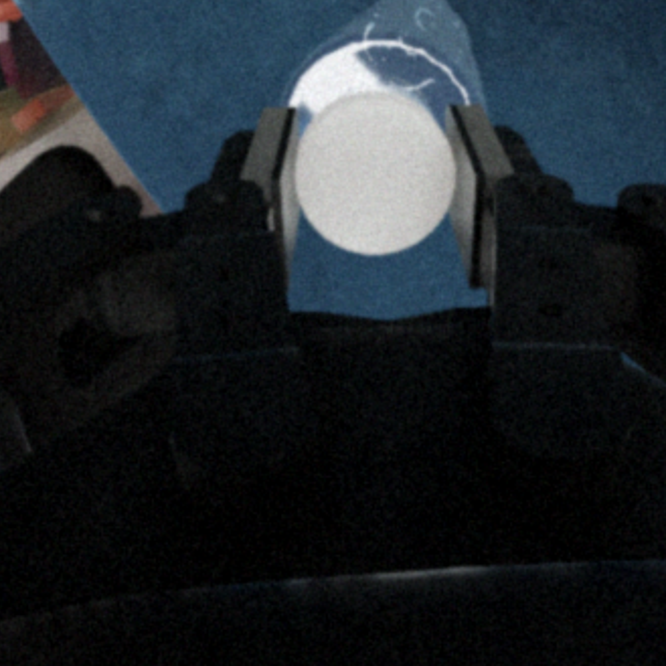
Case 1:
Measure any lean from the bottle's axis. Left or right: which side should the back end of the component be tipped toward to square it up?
Left
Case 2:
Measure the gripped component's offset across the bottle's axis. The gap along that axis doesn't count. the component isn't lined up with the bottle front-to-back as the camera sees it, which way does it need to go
back, away from the camera
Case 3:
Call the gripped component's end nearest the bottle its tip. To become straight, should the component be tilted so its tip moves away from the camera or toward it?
It should be tilted so its tip moves toward the camera.
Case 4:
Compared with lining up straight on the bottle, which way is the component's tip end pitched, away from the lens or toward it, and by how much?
Away from the lens, 10.5°
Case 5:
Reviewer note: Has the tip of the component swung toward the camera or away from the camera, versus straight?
The tip has swung 10.5° away from the camera.
